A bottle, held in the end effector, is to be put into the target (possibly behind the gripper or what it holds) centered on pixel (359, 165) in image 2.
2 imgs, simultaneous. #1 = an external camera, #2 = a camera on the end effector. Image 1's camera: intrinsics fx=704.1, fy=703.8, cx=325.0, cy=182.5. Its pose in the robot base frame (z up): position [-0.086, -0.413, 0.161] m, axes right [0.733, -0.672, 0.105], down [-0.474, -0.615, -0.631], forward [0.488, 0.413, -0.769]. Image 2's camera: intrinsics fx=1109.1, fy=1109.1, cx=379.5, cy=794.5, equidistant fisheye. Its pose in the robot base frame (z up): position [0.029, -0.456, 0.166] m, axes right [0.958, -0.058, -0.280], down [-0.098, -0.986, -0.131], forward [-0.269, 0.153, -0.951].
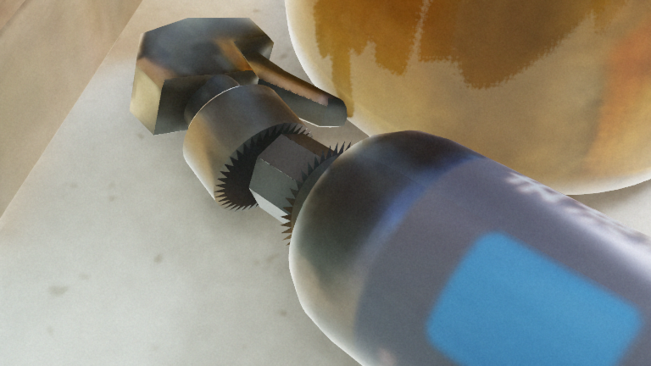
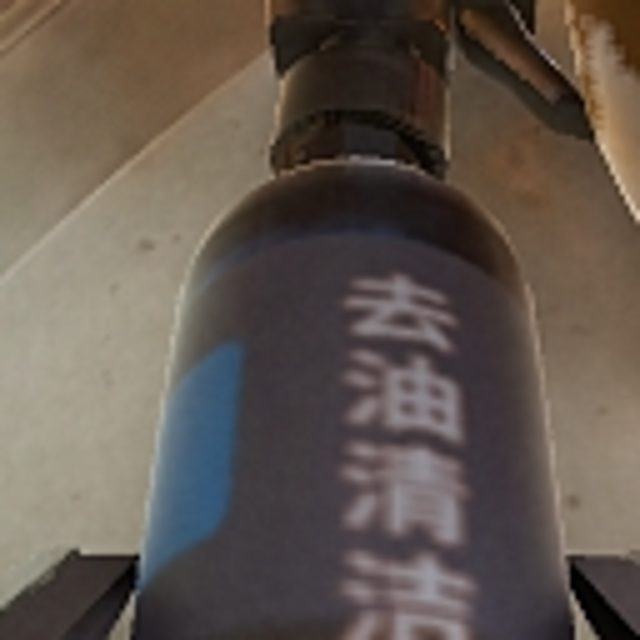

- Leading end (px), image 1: (282, 170)
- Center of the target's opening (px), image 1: (266, 168)
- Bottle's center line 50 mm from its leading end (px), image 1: (443, 272)
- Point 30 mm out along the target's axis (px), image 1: (335, 254)
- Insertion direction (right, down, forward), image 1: [-0.58, -0.67, 0.47]
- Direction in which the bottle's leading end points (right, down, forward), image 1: [-0.69, -0.43, 0.58]
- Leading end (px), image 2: (357, 174)
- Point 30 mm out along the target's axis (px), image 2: (346, 311)
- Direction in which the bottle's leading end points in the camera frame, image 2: [-0.01, -0.92, 0.39]
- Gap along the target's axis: 5.2 mm
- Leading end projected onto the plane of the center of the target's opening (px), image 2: (359, 150)
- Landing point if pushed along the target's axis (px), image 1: (270, 156)
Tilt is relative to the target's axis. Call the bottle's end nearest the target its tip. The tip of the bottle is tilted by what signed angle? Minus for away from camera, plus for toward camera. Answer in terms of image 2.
-16.5°
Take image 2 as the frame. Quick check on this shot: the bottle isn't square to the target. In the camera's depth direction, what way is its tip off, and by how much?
Away from the camera, 16.5°
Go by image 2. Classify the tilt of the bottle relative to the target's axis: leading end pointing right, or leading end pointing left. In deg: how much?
Left, 2.5°
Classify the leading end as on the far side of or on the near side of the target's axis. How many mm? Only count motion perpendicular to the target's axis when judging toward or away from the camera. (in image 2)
Near side, 4.1 mm
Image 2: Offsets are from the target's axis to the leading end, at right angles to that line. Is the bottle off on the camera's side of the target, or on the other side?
the camera's side
